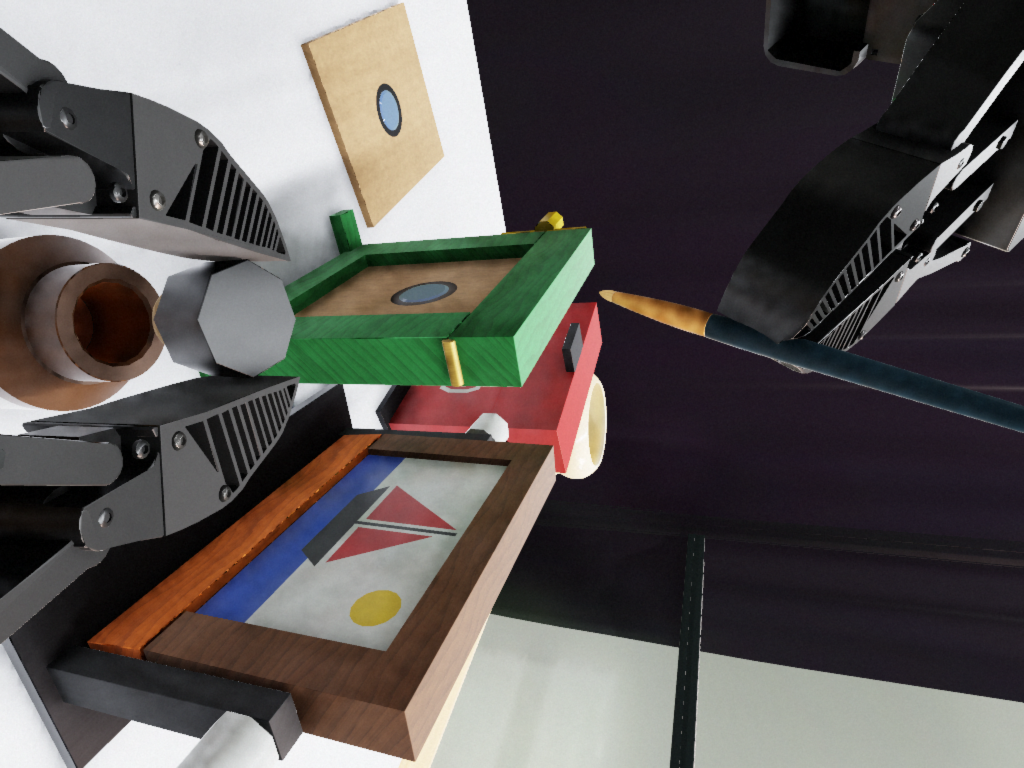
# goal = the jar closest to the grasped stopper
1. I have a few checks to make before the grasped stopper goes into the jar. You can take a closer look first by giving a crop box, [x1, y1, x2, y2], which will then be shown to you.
[0, 160, 330, 490]
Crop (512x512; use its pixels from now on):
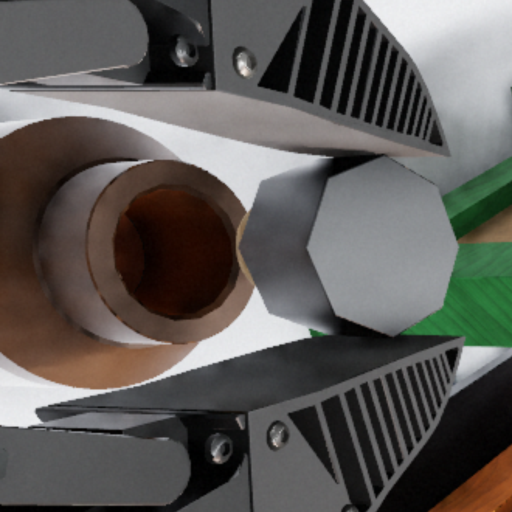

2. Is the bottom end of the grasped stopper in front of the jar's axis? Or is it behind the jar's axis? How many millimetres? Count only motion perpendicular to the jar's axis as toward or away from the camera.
behind, 10.1 mm

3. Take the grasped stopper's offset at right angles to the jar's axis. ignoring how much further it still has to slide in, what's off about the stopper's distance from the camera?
it's too far

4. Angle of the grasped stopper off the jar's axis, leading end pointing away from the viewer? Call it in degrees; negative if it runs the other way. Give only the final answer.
8

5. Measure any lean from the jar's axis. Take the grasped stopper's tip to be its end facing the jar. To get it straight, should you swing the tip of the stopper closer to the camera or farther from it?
closer

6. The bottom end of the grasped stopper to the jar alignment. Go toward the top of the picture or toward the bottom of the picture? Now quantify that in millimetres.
down, 0.3 mm

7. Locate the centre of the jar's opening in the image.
[180, 252]

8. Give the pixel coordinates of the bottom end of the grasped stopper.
[284, 248]

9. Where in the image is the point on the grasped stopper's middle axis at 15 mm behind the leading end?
[336, 247]

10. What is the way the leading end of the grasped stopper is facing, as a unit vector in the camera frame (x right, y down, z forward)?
[-0.89, -0.04, 0.46]

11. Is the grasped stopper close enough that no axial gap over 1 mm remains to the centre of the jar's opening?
no

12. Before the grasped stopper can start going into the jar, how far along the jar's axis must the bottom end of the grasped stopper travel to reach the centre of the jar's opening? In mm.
14.2 mm

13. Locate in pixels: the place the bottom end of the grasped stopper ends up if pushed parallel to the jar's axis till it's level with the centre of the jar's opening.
[228, 249]
